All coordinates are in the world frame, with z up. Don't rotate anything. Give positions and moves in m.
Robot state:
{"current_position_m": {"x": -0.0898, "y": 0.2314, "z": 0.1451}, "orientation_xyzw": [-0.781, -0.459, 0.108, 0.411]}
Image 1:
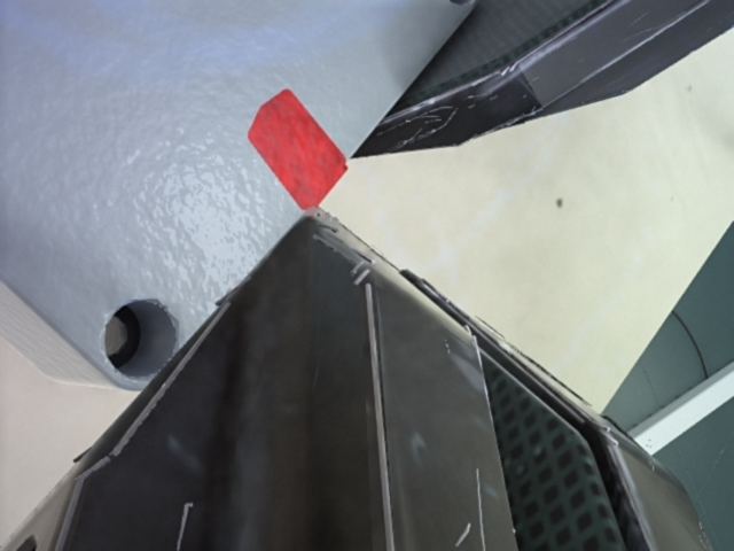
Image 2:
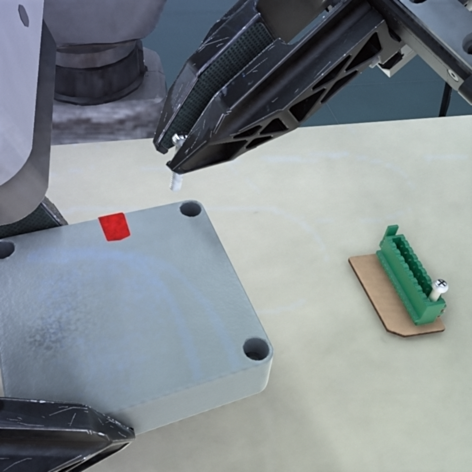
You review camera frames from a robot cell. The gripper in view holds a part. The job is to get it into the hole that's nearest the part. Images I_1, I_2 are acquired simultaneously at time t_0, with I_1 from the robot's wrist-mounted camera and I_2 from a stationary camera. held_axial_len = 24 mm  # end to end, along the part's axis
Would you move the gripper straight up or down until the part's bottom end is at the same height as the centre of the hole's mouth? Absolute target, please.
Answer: {"x": -0.0898, "y": 0.2314, "z": 0.1330}
